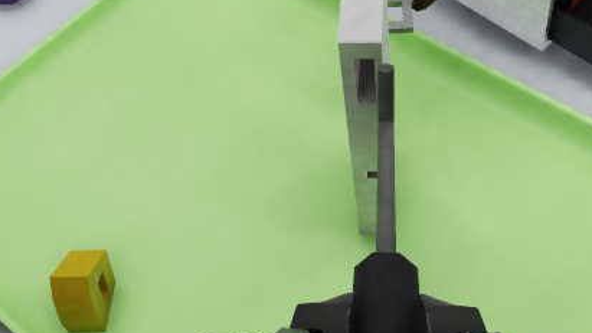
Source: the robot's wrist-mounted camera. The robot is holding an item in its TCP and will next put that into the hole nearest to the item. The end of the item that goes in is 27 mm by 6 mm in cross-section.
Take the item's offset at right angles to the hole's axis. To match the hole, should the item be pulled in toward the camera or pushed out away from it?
Pushed out

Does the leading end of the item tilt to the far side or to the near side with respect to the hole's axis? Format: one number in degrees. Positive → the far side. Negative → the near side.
25

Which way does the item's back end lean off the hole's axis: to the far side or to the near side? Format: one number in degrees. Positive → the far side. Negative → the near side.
-25
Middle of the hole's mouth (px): [365, 82]
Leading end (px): [386, 96]
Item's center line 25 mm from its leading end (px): [386, 129]
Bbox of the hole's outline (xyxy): [354, 58, 376, 104]
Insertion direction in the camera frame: [0.04, -0.77, 0.63]
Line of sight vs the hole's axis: 51 degrees

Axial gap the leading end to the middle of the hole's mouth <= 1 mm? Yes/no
No
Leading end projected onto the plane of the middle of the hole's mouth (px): [386, 66]
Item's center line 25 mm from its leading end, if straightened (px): [384, 151]
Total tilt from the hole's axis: 25 degrees
